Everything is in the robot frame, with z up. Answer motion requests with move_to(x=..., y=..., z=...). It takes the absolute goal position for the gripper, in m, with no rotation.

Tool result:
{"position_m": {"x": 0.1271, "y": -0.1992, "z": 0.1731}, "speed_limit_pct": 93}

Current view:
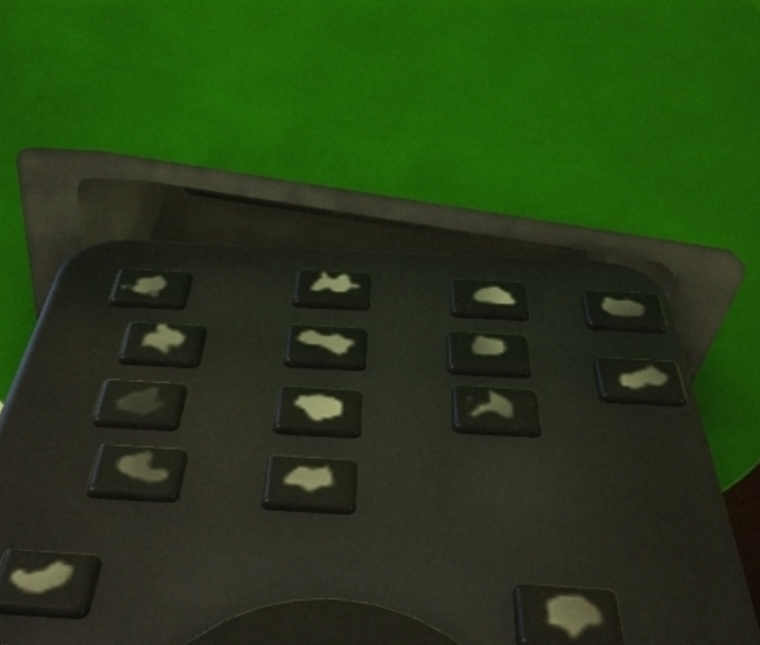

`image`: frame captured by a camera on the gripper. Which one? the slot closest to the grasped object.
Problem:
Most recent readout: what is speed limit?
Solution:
93%
